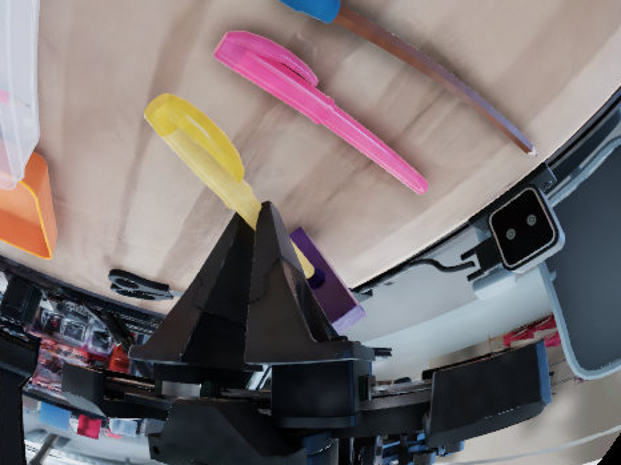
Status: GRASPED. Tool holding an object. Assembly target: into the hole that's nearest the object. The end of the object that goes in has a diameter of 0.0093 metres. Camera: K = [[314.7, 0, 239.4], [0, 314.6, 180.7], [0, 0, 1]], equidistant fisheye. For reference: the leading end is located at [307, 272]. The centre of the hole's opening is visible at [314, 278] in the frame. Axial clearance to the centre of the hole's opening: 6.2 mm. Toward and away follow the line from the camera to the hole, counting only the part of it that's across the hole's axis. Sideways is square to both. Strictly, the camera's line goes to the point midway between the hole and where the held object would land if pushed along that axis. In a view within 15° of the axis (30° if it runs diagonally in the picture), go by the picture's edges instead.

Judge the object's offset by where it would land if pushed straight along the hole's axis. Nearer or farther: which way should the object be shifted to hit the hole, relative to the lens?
Nearer

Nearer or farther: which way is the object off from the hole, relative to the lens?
Farther

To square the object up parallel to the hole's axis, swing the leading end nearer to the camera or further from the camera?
Nearer

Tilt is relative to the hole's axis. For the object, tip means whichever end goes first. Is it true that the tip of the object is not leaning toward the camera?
Yes

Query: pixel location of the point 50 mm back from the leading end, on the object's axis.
[273, 234]

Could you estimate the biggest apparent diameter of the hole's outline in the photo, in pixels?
23 px

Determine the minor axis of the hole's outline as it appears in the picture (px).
19 px

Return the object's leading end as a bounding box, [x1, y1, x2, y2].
[300, 265, 315, 279]

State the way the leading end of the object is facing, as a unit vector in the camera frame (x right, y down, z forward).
[0.50, 0.58, 0.64]

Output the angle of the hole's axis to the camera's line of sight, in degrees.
32°

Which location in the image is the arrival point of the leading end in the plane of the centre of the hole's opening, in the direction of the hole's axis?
[312, 275]

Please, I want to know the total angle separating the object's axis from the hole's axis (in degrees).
5°
